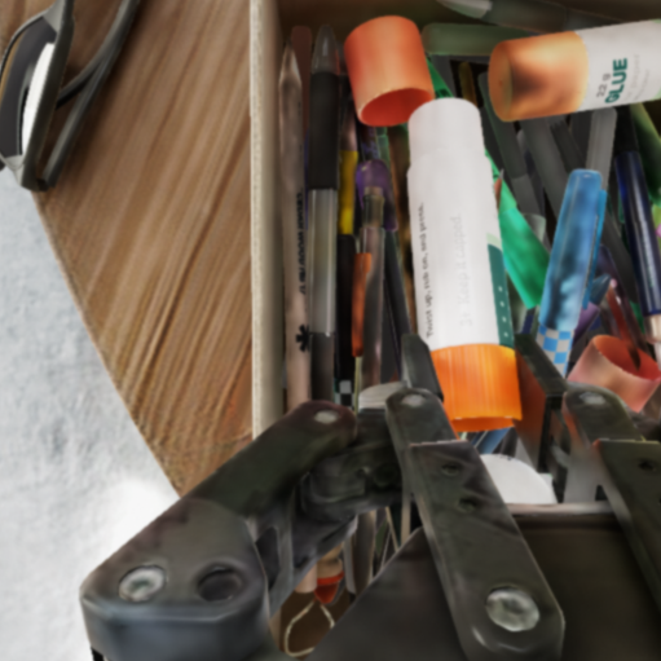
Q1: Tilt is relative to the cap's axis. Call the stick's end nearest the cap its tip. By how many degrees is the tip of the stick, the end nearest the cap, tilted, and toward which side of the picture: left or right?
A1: 7.1° to the right

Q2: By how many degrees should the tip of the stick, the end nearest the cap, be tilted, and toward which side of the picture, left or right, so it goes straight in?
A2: 7.1° to the left

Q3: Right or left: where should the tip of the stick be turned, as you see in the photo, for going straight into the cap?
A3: left

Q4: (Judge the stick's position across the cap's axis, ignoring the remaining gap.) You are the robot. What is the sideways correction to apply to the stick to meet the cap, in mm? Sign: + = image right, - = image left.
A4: -13.9 mm

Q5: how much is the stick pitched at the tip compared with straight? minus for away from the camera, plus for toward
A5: -14.3°

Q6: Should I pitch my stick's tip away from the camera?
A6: No.
